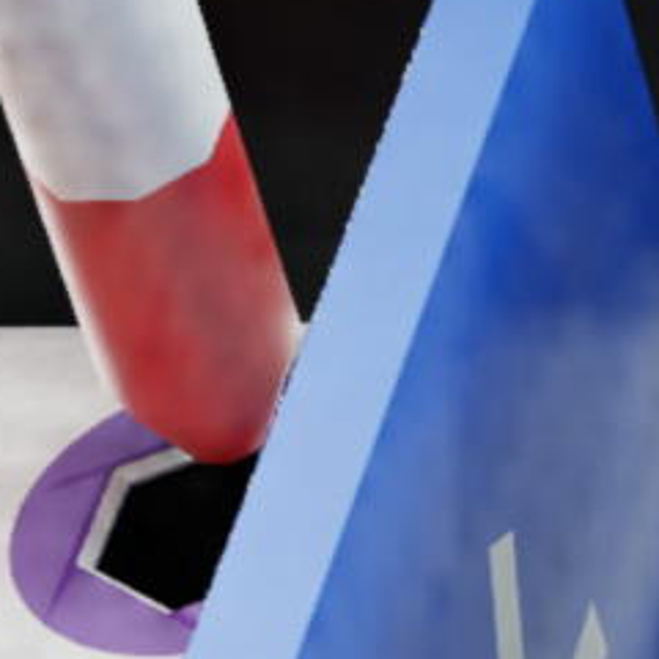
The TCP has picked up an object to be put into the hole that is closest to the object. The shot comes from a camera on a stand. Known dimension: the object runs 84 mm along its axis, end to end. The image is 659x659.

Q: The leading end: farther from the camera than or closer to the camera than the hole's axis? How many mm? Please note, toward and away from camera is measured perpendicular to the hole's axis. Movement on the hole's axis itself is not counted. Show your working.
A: Leading end at (228, 437), hole at (205, 511)
Gap along the axis ≈ 2.9 mm
Pushed straight in, it lands at (237, 463)
Its miss has a component of 34.5 px farther from the camera
Scale that way ≈ 7.88 px/mm
Offset = 34.5 / 7.88 = 4.4 mm
=> farther, 4.4 mm
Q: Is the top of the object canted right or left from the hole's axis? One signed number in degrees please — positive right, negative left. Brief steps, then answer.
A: Leading end at (228, 437)
30 mm back along its center line: (133, 155)
If it were straight, that would be at (129, 155)
The difference has a component of 3.8 px right
At about 12.83 px/mm, that's 3.8 / 12.83 = 0.3 mm
Its top leans asin(0.3 / 30) = 1° that way, so its leading end points left
=> 1
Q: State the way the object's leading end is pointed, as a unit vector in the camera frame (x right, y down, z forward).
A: [0.26, 0.75, 0.61]
